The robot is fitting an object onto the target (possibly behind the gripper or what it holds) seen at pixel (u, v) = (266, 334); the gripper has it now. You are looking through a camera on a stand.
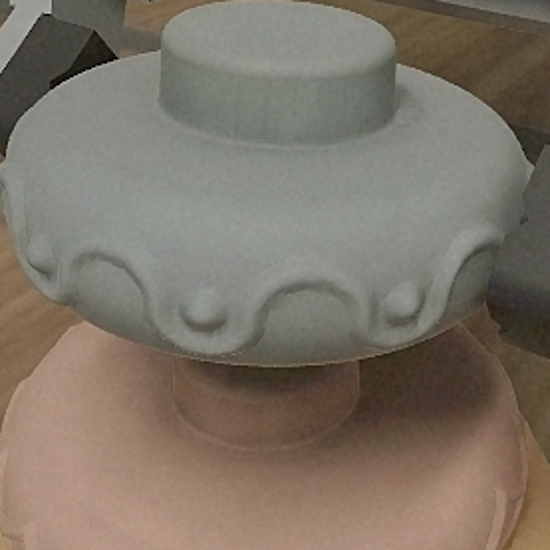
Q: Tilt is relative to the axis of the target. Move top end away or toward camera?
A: toward
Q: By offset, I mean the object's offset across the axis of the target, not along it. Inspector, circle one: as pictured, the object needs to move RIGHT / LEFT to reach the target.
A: Left
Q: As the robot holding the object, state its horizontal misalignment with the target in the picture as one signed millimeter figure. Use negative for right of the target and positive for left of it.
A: -1.1 mm
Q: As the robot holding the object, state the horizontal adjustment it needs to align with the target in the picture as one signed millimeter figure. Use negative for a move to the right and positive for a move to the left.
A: +1.1 mm
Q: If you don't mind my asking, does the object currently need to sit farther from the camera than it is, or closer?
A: farther
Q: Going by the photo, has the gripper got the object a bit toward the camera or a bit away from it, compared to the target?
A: A bit toward the camera, 9.5 mm.
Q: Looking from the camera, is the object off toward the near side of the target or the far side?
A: Near side
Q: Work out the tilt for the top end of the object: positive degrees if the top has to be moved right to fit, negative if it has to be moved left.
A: -3°
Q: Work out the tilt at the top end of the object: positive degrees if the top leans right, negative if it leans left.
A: +3°
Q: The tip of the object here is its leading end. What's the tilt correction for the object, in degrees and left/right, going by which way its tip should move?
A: 3° right
